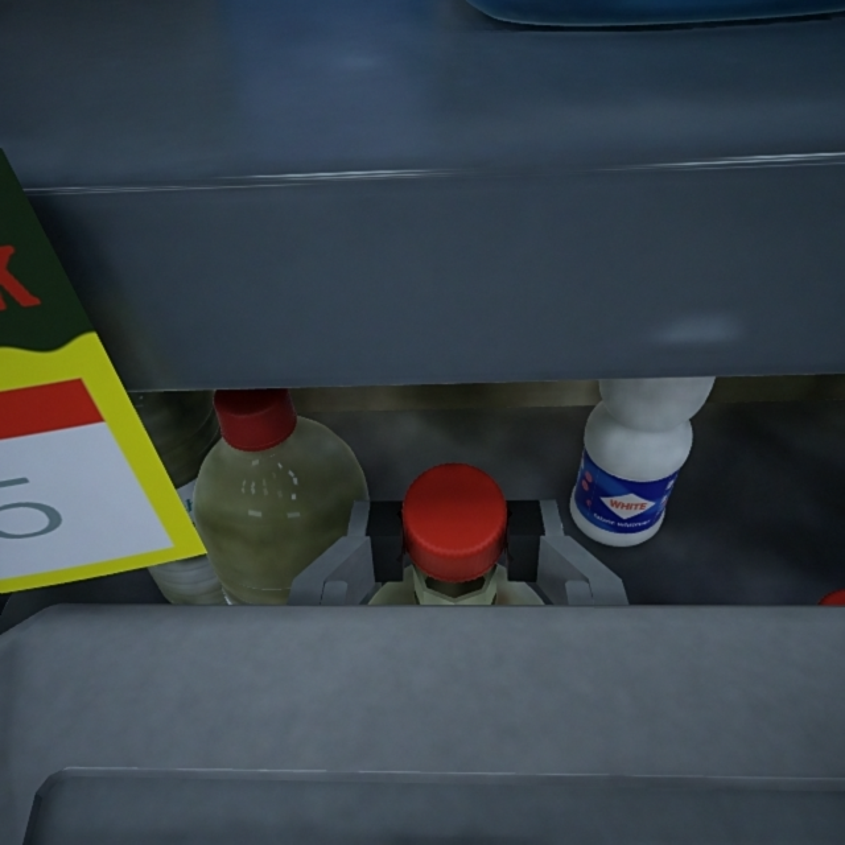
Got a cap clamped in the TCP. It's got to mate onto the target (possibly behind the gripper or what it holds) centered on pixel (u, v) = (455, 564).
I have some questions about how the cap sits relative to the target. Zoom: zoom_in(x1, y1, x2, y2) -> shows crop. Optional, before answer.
zoom_in(340, 420, 570, 650)
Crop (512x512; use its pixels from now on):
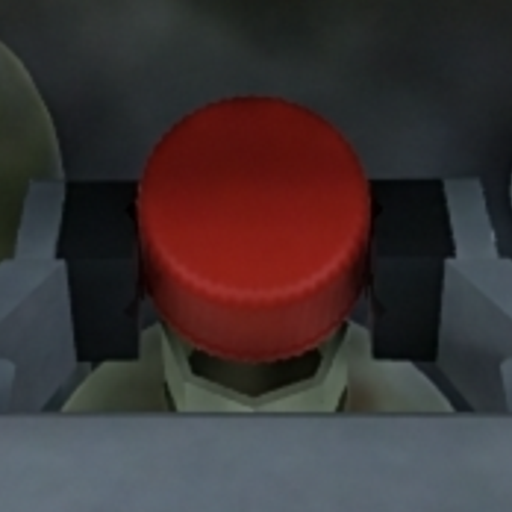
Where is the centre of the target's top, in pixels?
(255, 323)
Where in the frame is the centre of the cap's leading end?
(253, 252)
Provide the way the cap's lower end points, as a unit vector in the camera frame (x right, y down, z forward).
[0.05, 0.54, 0.84]
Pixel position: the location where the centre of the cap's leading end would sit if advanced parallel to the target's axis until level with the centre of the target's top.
(254, 281)
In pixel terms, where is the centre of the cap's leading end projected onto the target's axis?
(255, 294)
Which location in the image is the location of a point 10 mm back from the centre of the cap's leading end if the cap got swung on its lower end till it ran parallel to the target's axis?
(252, 206)
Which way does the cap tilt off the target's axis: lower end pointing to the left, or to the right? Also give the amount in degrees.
0°
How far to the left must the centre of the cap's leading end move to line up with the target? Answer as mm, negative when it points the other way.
-0.1
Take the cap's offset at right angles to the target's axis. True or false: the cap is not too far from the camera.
False
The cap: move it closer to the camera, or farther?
Closer
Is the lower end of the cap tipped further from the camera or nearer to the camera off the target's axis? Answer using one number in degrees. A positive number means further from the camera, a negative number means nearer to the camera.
13
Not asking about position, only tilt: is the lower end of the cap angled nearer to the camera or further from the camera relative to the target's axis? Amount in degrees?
13° further
